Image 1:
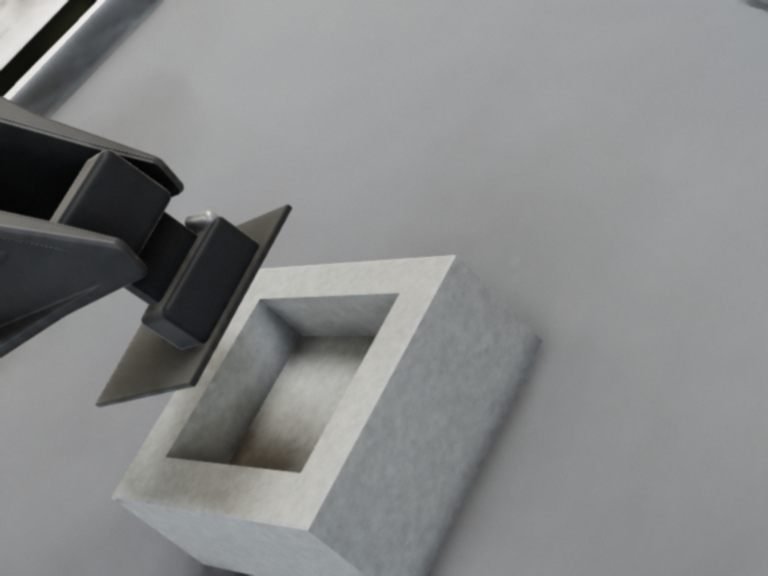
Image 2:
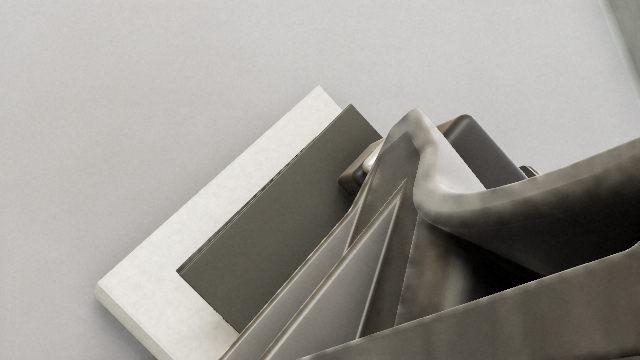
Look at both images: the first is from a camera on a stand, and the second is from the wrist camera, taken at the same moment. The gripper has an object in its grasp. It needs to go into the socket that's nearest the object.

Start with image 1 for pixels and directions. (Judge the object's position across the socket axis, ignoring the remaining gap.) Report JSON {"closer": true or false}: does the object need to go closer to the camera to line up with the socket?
{"closer": true}
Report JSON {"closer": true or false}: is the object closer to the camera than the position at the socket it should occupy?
{"closer": false}
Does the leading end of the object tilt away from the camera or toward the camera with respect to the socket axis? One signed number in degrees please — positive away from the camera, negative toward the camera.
-8
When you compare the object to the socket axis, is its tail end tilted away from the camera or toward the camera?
Away
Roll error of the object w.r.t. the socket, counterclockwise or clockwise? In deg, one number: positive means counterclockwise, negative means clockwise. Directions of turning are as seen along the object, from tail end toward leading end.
2
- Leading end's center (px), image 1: [192, 311]
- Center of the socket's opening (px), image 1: [278, 378]
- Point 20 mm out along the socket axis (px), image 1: [232, 339]
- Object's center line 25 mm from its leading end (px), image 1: [123, 264]
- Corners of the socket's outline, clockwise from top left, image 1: [259, 299], [399, 293], [300, 473], [165, 457]
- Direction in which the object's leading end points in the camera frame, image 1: [0.75, 0.55, 0.37]
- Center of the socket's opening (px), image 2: [313, 260]
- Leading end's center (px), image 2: [340, 256]
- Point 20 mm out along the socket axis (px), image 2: [336, 251]
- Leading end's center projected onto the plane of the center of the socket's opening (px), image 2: [300, 270]
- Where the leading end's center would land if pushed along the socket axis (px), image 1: [268, 375]
